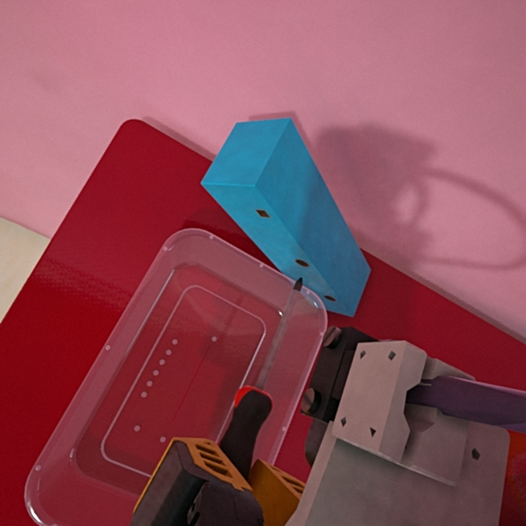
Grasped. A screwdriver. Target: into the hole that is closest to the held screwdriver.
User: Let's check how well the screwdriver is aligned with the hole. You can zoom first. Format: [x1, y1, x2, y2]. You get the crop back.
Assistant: [250, 230, 350, 330]
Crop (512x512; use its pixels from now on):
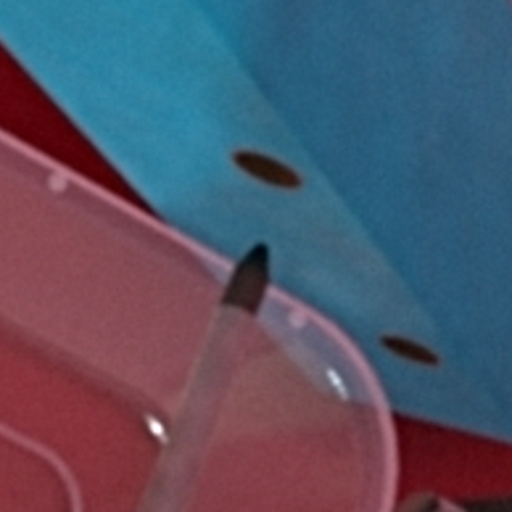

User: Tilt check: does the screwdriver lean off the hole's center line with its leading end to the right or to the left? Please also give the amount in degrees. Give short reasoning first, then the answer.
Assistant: Leading end at (263, 244)
30 mm back along its center line: (172, 480)
If it were straight, that would be at (160, 478)
The difference has a component of 11.6 px to the right
At about 9.07 px/mm, that's 11.6 / 9.07 = 1.3 mm
Its tail end leans asin(1.3 / 30) = 2° that way, so its leading end points to the left
So: 2° left

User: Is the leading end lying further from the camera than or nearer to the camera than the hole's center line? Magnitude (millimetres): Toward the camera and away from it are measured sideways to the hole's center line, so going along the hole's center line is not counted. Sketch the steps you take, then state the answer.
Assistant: Leading end at (263, 244), hole at (266, 169)
Gap along the axis ≈ 5.8 mm
Pushed straight in, it lands at (282, 201)
Its miss has a component of 23.0 px further from the camera
Scale that way ≈ 2.97 px/mm
Offset = 23.0 / 2.97 = 7.7 mm
So: 7.7 mm further

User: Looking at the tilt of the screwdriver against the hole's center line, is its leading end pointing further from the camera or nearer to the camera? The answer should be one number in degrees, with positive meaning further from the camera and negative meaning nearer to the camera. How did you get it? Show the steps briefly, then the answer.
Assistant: If it were straight, the screwdriver would be seen about 72° from end-on
It's seen about 68° from end-on
Its tail end leans 72 - 68 = 4° nearer to the camera, so its leading end points further from the camera
So: 4

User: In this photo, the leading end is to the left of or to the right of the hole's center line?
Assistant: right
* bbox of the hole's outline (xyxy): [235, 152, 297, 186]
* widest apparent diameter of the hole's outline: 66 px
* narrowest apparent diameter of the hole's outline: 23 px
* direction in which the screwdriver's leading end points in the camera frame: [0.37, -0.85, 0.37]
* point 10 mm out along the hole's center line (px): (232, 246)
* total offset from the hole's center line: 8.3 mm
